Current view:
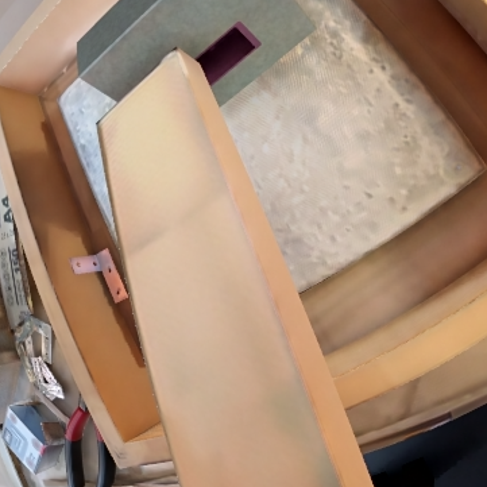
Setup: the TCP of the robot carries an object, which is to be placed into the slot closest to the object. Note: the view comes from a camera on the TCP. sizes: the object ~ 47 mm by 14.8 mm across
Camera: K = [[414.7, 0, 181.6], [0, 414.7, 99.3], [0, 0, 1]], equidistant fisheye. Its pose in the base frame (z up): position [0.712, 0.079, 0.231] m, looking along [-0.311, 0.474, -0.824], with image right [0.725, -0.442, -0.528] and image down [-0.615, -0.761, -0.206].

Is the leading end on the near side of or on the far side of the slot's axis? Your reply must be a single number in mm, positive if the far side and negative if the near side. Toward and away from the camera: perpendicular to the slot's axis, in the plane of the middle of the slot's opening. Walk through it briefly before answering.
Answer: Leading end at (146, 93), slot at (203, 72)
Gap along the axis ≈ 10.4 mm
Pushed straight in, it lands at (142, 78)
Its miss has a component of 15.5 px to the near side
Scale that way ≈ 1.83 px/mm
Offset = 15.5 / 1.83 = 8.5 mm
Answer: -8.5
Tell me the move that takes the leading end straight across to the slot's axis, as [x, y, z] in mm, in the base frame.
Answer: [18.6, -6.7, -17.9]
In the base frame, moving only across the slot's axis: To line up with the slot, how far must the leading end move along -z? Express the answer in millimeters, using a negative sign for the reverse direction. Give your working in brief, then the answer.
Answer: Move right ≈ 25.3 mm, along [0.89, -0.16, -0.43]
Move to the far side ≈ 8.4 mm, along [-0.46, -0.31, -0.83]
z: 25.3 × -0.43 + 8.4 × -0.83 = -17.9 mm
Answer: 17.9
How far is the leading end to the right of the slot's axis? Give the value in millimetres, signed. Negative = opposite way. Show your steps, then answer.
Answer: Leading end at (146, 93), slot at (203, 72)
Gap along the axis ≈ 10.4 mm
Pushed straight in, it lands at (142, 78)
Its miss has a component of 59.8 px left
Scale that way ≈ 2.36 px/mm
Offset = 59.8 / 2.36 = 25.3 mm
Answer: -25.3
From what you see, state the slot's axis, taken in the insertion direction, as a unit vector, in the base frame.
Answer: [0.00, 0.94, -0.35]
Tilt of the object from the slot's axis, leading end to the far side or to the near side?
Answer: near side
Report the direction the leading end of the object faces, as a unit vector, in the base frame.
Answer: [0.00, 0.95, -0.30]
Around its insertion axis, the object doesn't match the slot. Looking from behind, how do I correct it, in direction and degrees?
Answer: Clockwise by 2°
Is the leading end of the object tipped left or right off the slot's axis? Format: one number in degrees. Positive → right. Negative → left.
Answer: -1
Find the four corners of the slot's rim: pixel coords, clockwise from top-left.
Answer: (151, 98), (235, 26), (255, 47), (175, 114)
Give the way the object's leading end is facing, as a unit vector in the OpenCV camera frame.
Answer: [-0.26, -0.67, 0.70]
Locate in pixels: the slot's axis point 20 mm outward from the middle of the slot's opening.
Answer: (216, 102)
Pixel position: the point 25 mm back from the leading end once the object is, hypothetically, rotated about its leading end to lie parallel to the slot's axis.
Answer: (157, 138)
